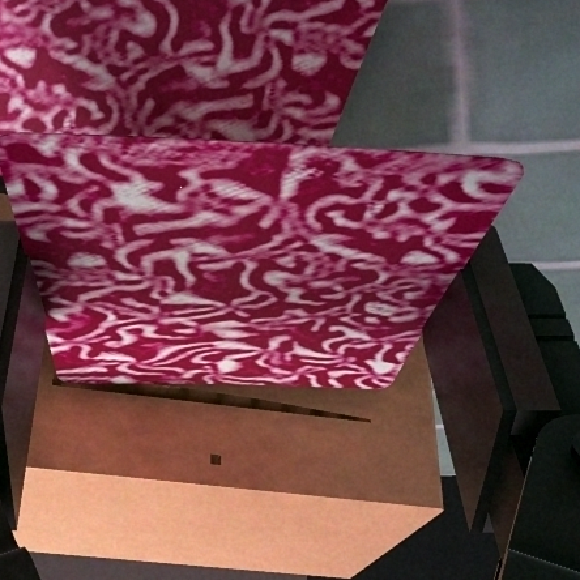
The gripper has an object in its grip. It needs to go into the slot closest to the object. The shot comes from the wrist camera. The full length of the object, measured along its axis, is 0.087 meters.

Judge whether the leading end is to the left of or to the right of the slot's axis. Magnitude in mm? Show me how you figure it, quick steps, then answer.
Leading end at [224, 384], slot at [216, 397]
Gap along the axis ≈ 5.9 mm
Pushed straight in, it lands at [215, 398]
Its miss has a component of 0.8 px to the left
Scale that way ≈ 5.49 px/mm
Offset = 0.8 / 5.49 = 0.1 mm
Answer: left, 0.1 mm

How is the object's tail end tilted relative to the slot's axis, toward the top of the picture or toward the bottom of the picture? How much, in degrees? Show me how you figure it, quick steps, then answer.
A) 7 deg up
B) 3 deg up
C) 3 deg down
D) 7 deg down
Leading end at [224, 384]
50 mm back along its center line: [241, 275]
If it were straight, that would be at [322, 238]
The difference has a component of 41.6 px toward the bottom of the picture
At about 6.4 px/mm, that's 41.6 / 6.4 = 6.5 mm
Its tail end leans asin(6.5 / 50) = 7° that way, so its leading end points toward the top of the picture
Answer: D

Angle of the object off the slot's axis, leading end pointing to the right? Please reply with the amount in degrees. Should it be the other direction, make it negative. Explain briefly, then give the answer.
Leading end at [224, 384]
50 mm back along its center line: [241, 275]
If it were straight, that would be at [322, 238]
The difference has a component of 80.3 px to the left
At about 7.13 px/mm, that's 80.3 / 7.13 = 11.3 mm
Its tail end leans asin(11.3 / 50) = 13° that way, so its leading end points to the right
Answer: 13
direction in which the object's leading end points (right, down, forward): [-0.03, 0.38, 0.92]
